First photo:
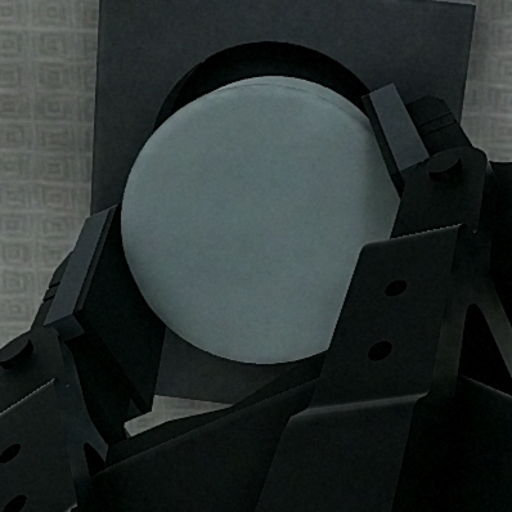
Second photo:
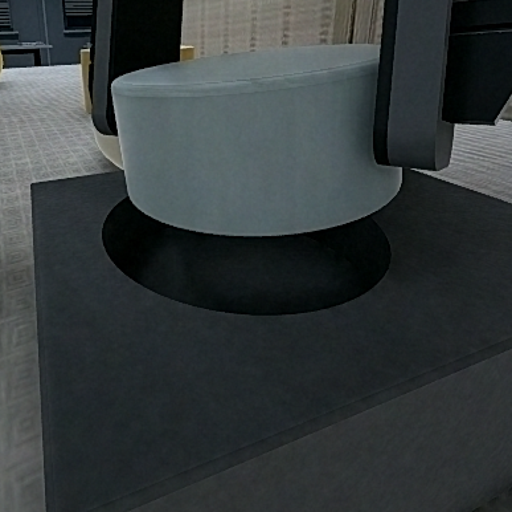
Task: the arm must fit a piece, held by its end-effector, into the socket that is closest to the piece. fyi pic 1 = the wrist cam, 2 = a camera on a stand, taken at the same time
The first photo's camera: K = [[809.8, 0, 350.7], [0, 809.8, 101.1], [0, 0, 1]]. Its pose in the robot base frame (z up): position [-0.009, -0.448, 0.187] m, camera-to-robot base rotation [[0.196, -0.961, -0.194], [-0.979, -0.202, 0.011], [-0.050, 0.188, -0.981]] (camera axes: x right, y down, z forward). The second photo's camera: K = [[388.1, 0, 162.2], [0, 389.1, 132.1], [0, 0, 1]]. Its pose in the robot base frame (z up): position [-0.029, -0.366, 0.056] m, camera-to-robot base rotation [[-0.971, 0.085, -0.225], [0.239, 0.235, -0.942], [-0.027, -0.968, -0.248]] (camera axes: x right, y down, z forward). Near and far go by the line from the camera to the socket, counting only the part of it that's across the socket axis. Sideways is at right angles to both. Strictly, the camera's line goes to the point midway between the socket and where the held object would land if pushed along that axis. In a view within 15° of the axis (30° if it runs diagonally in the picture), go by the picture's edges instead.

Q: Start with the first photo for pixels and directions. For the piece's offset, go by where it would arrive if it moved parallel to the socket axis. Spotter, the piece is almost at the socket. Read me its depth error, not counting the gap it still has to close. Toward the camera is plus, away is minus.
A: -4 mm
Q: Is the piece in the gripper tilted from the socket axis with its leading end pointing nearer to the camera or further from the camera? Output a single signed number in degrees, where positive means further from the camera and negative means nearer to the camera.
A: 6
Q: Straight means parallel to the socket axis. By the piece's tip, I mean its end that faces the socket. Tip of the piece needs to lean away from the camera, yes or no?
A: No
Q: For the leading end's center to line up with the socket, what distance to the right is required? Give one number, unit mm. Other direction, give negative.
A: -4
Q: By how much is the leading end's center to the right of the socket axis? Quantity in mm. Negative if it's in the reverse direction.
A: 4
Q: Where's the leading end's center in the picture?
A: (274, 200)
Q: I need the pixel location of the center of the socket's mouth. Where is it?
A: (271, 164)
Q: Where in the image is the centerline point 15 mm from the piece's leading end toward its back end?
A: (266, 217)
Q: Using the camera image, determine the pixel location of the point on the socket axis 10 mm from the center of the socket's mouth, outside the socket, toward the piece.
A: (264, 177)
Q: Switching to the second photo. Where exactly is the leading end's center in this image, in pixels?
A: (253, 171)
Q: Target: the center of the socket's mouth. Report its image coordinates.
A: (236, 221)
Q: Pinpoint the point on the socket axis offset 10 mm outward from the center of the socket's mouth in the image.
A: (237, 173)
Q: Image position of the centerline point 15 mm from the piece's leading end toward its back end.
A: (247, 99)
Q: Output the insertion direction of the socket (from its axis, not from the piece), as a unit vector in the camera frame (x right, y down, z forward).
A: [0.03, 0.97, 0.25]
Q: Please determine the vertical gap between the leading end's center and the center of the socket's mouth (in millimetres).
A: 9
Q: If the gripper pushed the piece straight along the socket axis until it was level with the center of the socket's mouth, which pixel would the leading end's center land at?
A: (251, 211)
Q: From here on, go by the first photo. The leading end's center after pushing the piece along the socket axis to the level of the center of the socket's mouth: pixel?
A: (280, 187)
